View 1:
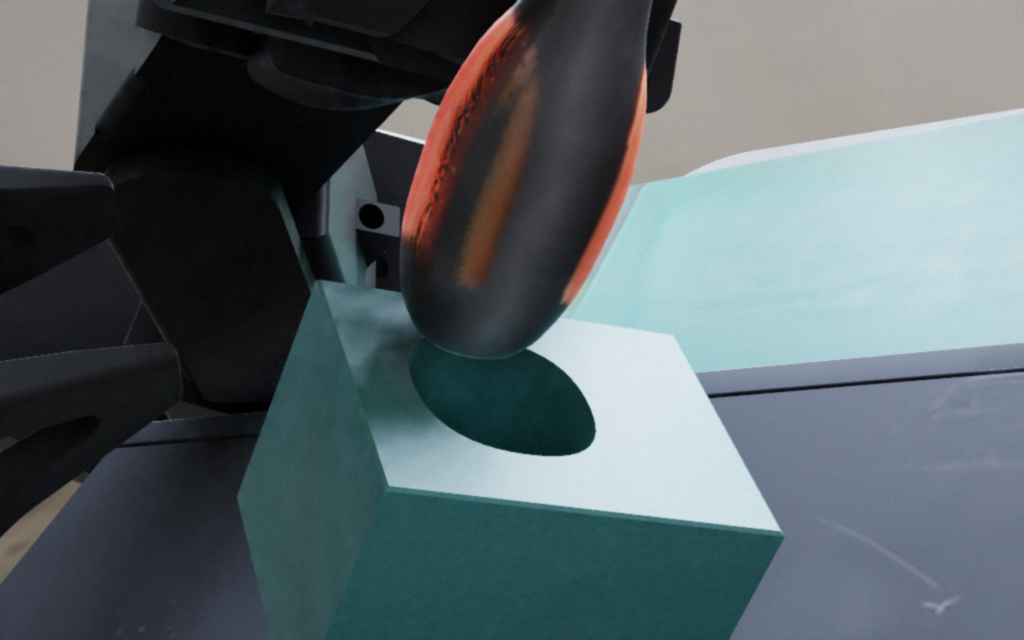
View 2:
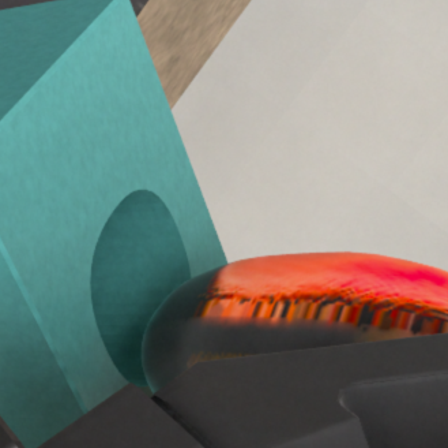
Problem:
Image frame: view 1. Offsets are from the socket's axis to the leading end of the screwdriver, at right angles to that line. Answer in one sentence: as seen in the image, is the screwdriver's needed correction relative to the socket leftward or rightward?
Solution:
Its needed correction is rightward.

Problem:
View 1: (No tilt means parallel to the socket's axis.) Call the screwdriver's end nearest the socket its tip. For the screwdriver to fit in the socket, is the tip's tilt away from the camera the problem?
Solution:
No

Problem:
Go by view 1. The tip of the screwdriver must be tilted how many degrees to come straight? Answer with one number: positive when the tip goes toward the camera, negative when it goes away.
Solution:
-7°

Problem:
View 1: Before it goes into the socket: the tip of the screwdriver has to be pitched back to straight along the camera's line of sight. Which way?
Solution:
Away from the lens

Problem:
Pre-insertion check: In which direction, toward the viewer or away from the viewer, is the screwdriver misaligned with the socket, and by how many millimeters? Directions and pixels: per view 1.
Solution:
Away from the viewer, 2.9 mm

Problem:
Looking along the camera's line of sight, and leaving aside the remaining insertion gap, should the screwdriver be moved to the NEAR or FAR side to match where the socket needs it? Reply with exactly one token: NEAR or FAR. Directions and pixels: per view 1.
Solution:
NEAR
